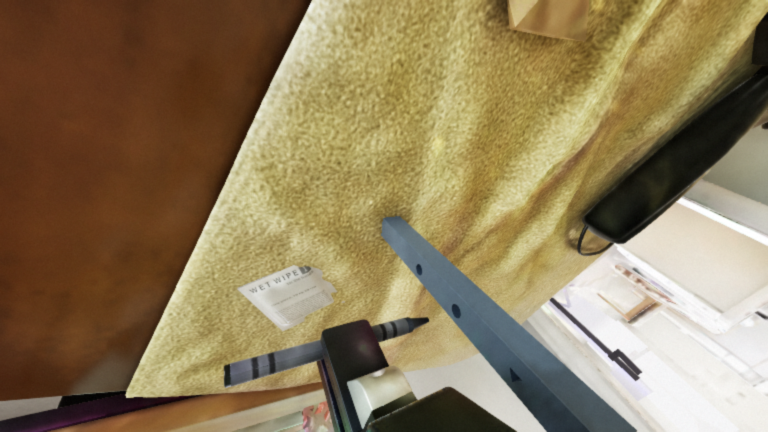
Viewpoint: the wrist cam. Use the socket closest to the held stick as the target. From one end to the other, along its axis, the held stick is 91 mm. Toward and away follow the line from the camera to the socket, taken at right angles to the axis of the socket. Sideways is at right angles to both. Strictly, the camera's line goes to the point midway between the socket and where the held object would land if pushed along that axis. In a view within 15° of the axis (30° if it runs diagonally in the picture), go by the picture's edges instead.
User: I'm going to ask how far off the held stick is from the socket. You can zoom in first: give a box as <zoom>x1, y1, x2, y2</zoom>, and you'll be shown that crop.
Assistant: <zoom>380, 290, 500, 410</zoom>
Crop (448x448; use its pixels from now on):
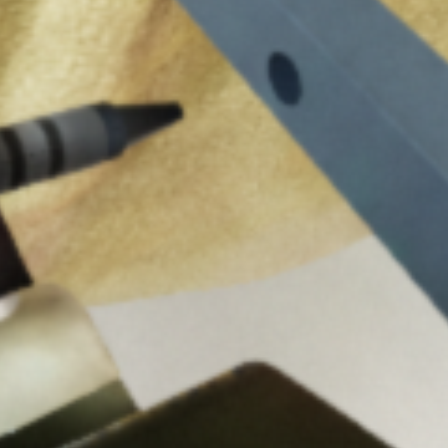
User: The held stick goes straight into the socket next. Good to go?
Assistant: No. Tilt the held stick's rear end 8.0° away from the camera, pivoting on its leading end. Then guide it straight in.
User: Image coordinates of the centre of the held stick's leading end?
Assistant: (180, 110)
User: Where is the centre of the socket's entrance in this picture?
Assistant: (284, 78)
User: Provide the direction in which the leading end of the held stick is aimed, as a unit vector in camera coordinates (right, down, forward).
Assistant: [0.86, -0.03, 0.50]
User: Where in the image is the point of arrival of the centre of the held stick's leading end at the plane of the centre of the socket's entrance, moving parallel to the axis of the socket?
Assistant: (284, 79)
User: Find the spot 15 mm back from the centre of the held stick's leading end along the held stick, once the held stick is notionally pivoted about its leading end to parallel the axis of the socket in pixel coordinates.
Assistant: (84, 138)
